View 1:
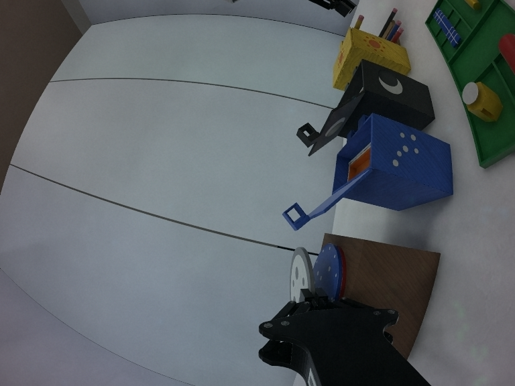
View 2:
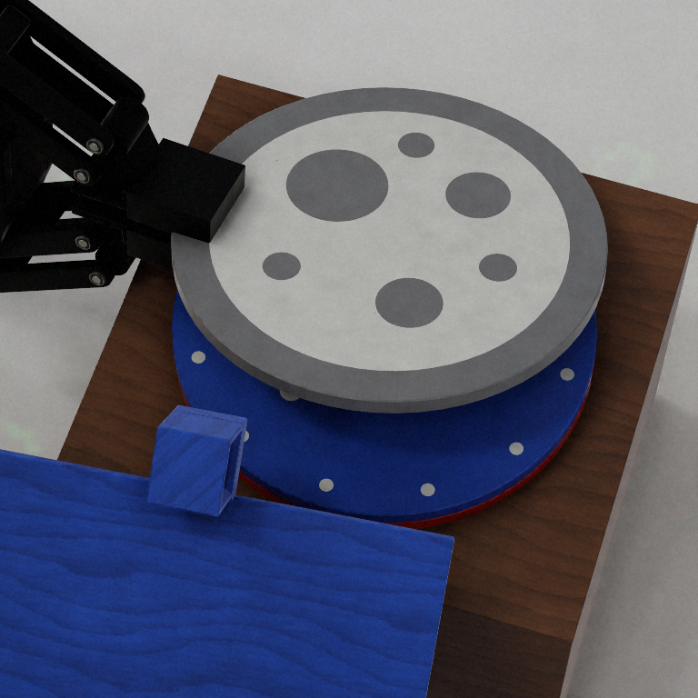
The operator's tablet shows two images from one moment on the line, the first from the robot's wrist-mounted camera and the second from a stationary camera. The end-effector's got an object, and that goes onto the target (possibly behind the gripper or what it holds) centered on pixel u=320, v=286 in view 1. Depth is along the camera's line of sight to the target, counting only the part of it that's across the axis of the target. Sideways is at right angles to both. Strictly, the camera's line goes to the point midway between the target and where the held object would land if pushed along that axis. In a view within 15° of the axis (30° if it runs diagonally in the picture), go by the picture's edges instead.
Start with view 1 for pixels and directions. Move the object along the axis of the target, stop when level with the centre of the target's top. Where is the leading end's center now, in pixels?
(318, 293)
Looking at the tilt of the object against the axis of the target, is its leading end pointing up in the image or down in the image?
up
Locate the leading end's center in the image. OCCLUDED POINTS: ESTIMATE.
(302, 291)
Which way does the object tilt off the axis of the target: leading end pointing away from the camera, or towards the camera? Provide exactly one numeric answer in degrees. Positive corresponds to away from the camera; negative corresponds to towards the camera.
1
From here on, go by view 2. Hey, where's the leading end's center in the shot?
(389, 248)
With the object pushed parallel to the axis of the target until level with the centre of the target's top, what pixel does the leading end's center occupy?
(387, 291)
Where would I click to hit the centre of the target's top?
(384, 322)
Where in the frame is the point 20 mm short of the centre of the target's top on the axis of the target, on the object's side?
(386, 275)
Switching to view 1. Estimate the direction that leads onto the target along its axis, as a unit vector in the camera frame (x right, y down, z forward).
[0.97, 0.22, -0.04]
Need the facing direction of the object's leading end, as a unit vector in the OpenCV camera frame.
[1.00, 0.02, 0.05]
